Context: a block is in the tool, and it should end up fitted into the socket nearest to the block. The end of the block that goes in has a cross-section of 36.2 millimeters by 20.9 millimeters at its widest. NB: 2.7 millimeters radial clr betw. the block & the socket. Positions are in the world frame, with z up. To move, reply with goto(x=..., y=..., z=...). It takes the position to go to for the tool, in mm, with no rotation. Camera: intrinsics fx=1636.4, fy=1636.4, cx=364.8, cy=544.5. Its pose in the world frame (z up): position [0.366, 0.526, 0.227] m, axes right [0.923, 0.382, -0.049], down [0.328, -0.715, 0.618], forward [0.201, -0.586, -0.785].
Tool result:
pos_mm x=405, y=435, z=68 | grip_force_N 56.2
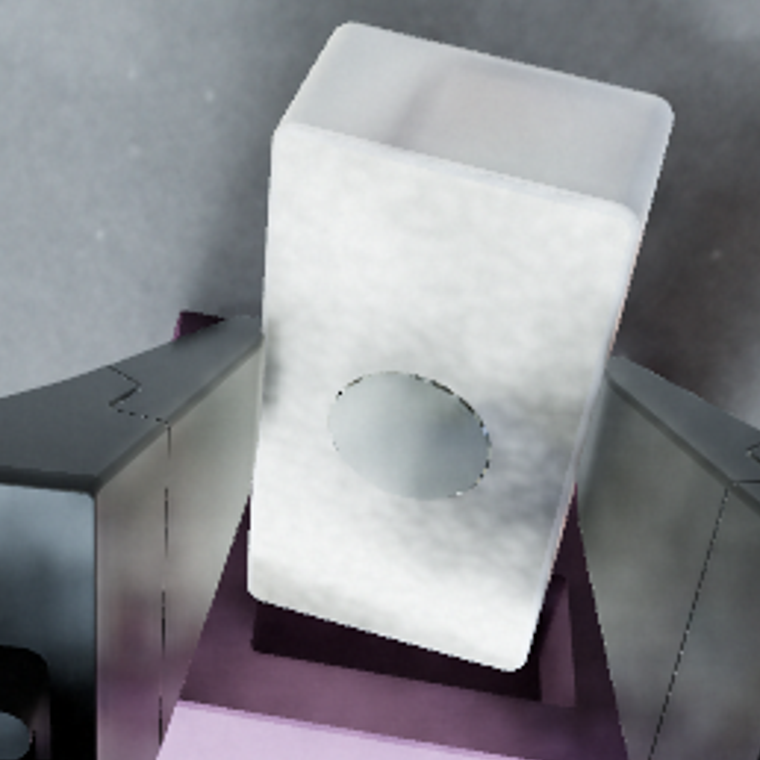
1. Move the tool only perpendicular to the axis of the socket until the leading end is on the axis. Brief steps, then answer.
Now at x=405, y=435, z=68
Move by x=3, y=1, z=0
x: 405 + 3 = 408
y: 435 + 1 = 436
z: 68 + 0 = 68
Answer: goto(x=408, y=436, z=68)
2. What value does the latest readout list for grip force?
56.2 N
